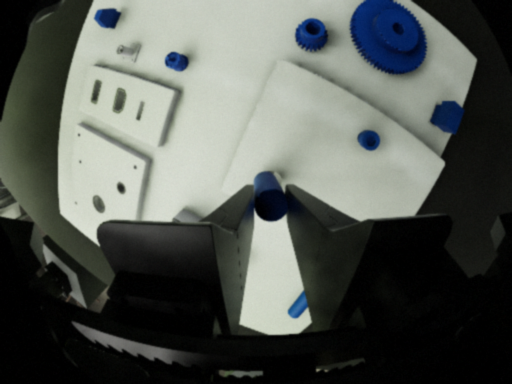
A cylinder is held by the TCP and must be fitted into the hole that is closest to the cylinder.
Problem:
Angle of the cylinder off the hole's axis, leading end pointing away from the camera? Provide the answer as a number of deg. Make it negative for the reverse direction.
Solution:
8

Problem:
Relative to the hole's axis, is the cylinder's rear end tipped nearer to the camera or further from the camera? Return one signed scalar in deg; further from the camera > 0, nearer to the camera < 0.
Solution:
-8

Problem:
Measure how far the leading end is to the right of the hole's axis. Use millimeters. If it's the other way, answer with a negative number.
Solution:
-3

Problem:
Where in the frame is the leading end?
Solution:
(265, 182)

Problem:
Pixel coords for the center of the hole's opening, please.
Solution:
(270, 182)

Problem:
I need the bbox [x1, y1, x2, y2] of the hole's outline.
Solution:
[258, 171, 282, 193]

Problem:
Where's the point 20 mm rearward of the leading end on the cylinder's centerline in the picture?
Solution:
(267, 190)

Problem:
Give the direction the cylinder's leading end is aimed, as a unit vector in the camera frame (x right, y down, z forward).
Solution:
[-0.02, -0.26, 0.97]

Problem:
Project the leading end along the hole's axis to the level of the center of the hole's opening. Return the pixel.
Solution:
(266, 179)
